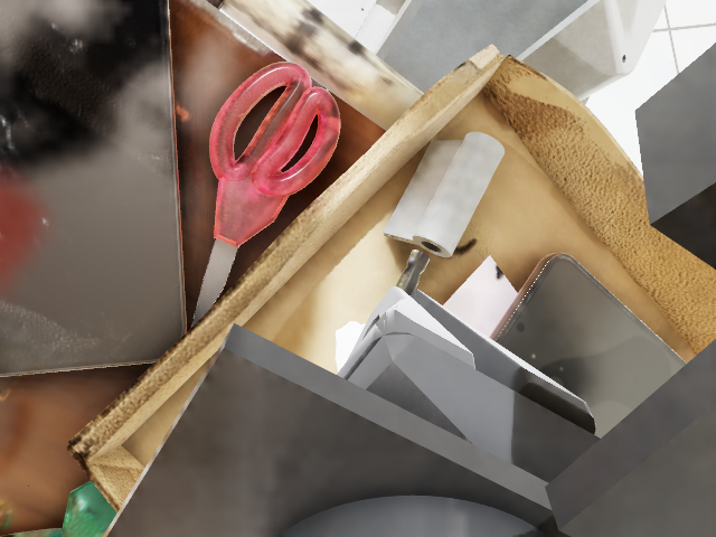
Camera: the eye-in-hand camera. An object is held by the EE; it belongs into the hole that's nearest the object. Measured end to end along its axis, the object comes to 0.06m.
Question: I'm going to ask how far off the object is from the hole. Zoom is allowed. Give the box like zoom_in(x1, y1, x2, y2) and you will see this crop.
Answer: zoom_in(370, 200, 490, 320)
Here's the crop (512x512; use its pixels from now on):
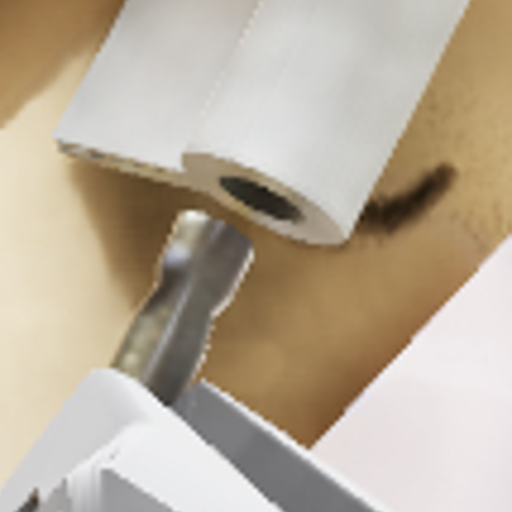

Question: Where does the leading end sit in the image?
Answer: (221, 224)

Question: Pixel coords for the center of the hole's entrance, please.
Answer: (261, 199)

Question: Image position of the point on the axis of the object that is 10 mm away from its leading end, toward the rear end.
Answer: (166, 334)

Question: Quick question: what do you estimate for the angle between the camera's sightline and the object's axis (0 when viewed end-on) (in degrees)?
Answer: 75 degrees

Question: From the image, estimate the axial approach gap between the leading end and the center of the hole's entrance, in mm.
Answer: 2.8 mm

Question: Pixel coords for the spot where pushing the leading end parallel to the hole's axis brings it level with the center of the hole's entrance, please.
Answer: (237, 194)
